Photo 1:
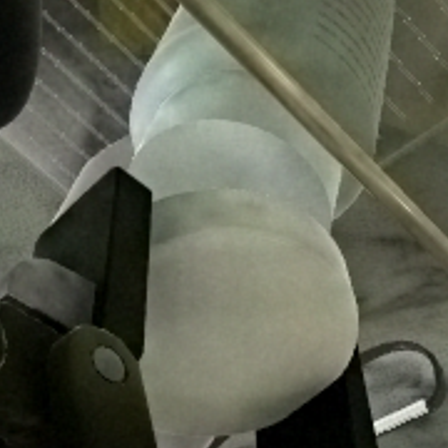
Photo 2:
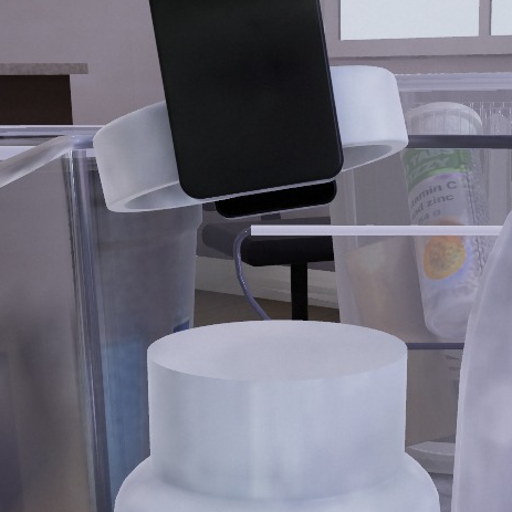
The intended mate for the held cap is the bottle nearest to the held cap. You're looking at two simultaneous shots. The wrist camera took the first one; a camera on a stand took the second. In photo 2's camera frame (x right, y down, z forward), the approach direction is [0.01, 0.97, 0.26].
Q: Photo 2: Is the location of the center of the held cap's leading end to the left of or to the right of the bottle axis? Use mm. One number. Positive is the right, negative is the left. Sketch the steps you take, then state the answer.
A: Leading end at [259, 178], bottle at [277, 346]
Gap along the axis ≈ 25.9 mm
Pushed straight on, it lands at [263, 344]
Its miss has a component of 14.1 px to the left
Scale that way ≈ 6.34 px/mm
Offset = 14.1 / 6.34 = 2.2 mm
Answer: -2.2

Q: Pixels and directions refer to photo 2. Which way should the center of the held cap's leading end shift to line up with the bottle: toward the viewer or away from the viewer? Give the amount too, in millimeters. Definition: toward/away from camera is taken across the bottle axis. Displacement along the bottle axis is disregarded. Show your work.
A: Photo 2: leading end at [259, 178], bottle at [277, 346]
Photo 1: leading end at [213, 301], bottle at [226, 212]
Let g be the gap along the axis, d the offset away from photo 2's camera, and s the offset to the right in photo 2
s ≈ -2.2 mm
In photo 2 it looks 25.6 mm out along the axis: 0.97 g + 0.23 d = 25.6
In photo 1 it looks 2.4 mm across the axis (right is positive): 0.87 d - 0.49 s = 2.4
Solving: g = 26.0 mm, d = 1.5 mm
Answer: Toward, 1.5 mm

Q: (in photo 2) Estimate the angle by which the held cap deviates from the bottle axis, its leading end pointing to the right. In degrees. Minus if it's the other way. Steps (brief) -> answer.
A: Leading end at [259, 178]
10 mm back along its center line: [244, 113]
If it were straight, that would be at [257, 111]
The difference has a component of 12.9 px to the left
At about 6.63 px/mm, that's 12.9 / 6.63 = 1.9 mm
Its back end leans asin(1.9 / 10) = 11° that way, so its leading end points to the right
Answer: 11

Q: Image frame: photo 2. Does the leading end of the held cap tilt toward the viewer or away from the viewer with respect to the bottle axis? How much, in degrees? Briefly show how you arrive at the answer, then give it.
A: If it were straight, the held cap would be seen about 85° from end-on
It's seen about 96° from end-on
Its back end leans 96 - 85 = 11° away from the viewer, so its leading end points toward the viewer
Answer: Toward, 11 degrees
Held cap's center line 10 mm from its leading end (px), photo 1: [218, 341]
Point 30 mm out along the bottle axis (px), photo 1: [193, 318]
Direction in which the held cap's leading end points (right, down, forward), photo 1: [-0.13, -0.66, 0.74]
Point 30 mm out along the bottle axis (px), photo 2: [273, 152]
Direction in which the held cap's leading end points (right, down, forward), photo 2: [0.21, 0.97, 0.08]
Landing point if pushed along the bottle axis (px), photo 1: [239, 212]
